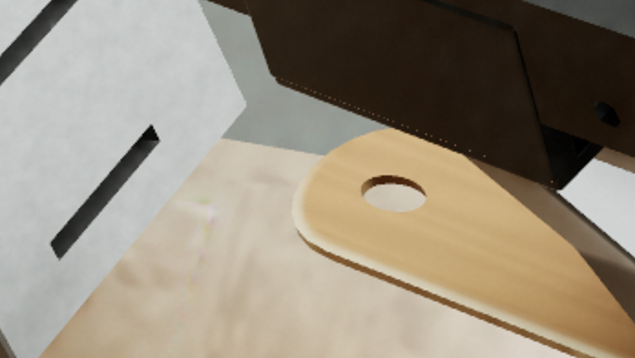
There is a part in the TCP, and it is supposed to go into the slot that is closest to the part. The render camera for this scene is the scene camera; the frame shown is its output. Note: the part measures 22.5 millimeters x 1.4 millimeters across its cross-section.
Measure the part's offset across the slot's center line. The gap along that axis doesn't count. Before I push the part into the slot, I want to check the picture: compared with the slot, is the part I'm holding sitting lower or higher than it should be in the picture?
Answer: higher
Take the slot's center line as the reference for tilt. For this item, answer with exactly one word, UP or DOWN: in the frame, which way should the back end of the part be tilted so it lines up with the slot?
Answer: UP
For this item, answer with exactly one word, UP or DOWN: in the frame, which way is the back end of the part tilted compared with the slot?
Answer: DOWN
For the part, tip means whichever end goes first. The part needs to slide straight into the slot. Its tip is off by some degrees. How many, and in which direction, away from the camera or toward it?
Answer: 3 degrees, away from the camera.
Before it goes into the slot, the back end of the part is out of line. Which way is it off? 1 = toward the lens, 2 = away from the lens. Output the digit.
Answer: 1
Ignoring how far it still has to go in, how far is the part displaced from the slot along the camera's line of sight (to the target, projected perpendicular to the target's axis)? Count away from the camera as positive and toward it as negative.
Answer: -2 mm
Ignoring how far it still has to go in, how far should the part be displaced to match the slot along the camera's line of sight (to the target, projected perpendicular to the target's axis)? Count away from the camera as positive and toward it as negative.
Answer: +2 mm
